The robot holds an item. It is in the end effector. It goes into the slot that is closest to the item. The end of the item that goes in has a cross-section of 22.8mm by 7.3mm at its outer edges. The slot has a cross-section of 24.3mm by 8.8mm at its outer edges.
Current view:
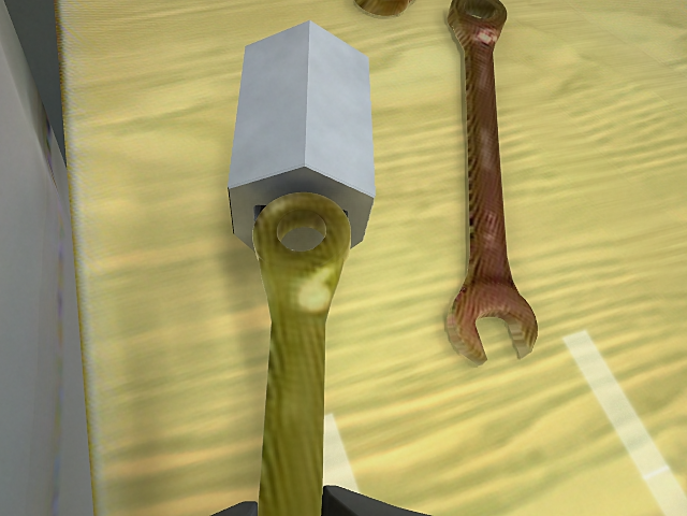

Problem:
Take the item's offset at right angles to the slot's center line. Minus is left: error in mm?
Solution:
0.7 mm
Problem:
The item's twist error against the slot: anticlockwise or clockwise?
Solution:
The twist error is anticlockwise.
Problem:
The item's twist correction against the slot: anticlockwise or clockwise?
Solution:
The twist correction is clockwise.
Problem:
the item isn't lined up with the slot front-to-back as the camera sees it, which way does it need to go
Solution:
back, away from the camera
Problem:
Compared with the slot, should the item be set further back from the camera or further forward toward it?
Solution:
Further back
